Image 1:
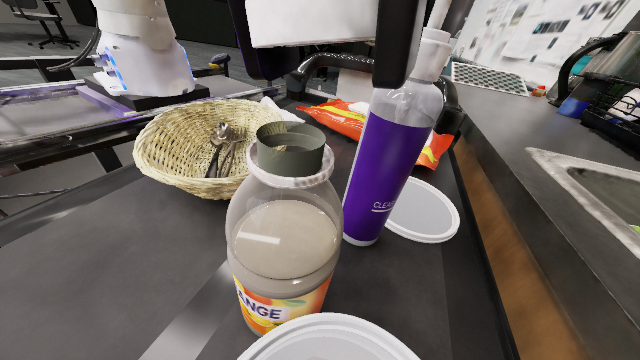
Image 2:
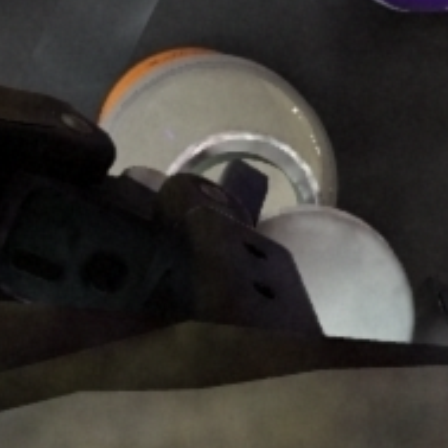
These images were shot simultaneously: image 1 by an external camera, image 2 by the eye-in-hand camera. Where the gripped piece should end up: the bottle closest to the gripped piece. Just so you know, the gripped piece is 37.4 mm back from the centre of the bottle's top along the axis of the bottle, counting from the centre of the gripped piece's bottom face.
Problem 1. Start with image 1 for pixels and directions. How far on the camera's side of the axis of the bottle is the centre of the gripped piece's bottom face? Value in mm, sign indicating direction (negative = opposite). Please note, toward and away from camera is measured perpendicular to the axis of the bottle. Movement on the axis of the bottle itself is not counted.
7
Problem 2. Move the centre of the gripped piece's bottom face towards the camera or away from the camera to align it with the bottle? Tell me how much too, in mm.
away, 7 mm
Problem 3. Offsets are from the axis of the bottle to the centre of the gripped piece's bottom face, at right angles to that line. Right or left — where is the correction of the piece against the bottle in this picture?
Left
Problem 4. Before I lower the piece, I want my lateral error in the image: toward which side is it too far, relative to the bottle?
The right.
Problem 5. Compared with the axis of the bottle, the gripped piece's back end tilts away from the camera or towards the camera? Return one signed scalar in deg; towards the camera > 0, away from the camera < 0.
-5
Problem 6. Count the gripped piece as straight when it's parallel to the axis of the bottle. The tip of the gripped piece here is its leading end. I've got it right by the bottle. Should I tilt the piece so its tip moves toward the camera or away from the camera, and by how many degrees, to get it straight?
Tip away from the camera, 5°
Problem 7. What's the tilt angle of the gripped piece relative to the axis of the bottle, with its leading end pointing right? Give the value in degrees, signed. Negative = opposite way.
11
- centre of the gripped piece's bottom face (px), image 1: (320, 43)
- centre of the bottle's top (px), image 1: (292, 151)
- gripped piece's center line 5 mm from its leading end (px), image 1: (319, 19)
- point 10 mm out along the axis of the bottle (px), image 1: (294, 128)
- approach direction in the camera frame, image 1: [-0.13, 0.78, 0.61]
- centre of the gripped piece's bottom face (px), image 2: (304, 310)
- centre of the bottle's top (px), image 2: (241, 220)
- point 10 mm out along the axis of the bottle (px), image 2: (248, 231)
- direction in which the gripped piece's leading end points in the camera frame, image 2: [0.02, -0.01, 1.00]
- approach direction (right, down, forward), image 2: [-0.16, -0.10, 0.98]
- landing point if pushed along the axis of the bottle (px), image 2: (268, 256)
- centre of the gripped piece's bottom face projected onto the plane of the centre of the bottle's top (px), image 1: (307, 163)
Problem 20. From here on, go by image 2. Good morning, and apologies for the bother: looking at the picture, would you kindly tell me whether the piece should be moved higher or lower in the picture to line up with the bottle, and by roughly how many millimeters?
Higher, by 8 mm
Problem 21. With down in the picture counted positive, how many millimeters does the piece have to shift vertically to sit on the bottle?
-8 mm
